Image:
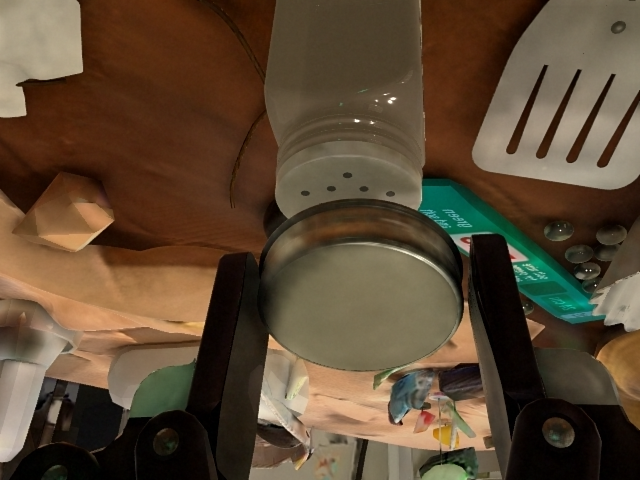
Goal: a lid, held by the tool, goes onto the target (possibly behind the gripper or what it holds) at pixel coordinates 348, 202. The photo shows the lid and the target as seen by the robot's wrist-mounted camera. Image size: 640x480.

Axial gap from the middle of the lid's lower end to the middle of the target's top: 0.0280 m
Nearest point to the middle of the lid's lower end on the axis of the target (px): (345, 299)
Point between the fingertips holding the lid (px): (359, 261)
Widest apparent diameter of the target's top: 147 px
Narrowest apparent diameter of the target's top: 82 px
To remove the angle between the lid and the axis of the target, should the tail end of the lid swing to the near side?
No
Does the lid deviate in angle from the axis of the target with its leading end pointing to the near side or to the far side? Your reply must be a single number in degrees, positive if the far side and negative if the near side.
+17
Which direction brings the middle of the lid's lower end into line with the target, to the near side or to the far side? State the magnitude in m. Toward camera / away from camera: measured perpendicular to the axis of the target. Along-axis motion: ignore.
Far side, 0.0135 m
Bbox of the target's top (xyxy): [274, 157, 422, 238]
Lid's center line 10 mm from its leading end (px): (359, 310)
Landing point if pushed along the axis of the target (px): (361, 172)
